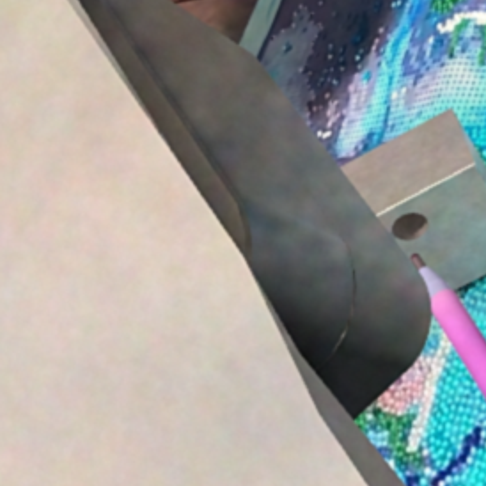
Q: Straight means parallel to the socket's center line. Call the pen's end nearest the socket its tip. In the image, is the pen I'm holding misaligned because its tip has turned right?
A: No
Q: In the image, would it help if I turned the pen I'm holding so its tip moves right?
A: Yes
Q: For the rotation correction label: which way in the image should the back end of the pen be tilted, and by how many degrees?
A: Left, 11.1°
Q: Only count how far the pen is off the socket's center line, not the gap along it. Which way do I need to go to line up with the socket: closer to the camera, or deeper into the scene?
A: Deeper into the scene.
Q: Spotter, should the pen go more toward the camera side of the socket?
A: No
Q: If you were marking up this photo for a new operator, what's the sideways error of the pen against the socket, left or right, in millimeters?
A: Left, 1.3 mm
